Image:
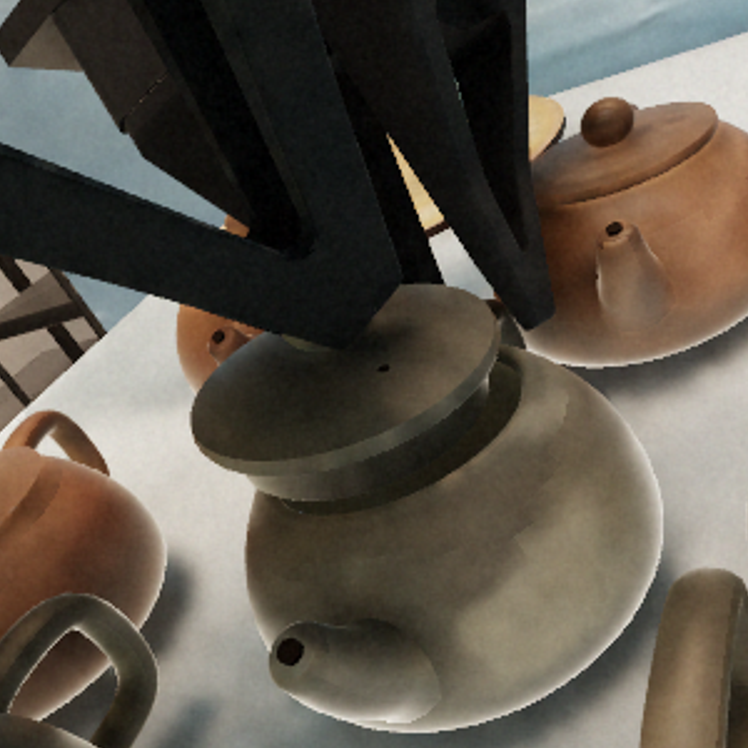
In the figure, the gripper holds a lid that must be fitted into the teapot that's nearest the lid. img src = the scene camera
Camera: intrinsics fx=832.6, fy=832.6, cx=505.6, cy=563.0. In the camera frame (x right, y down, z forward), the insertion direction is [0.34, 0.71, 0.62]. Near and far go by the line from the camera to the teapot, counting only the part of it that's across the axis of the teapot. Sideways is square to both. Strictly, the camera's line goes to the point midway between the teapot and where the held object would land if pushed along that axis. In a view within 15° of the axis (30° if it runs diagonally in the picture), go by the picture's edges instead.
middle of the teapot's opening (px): x=395, y=423
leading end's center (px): x=364, y=418
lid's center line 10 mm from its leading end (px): x=342, y=366
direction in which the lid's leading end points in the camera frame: [0.24, 0.71, 0.66]
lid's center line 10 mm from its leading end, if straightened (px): x=337, y=367
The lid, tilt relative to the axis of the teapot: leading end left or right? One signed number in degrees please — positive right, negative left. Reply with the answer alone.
-5
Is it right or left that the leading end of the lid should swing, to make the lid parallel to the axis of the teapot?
right
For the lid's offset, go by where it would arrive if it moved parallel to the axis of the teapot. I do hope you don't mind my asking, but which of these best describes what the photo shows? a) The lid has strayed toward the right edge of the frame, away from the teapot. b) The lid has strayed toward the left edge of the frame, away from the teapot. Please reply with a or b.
b
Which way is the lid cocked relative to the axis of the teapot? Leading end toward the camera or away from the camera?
away
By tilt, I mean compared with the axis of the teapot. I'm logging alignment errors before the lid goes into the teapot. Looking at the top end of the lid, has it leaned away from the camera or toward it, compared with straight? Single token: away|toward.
toward
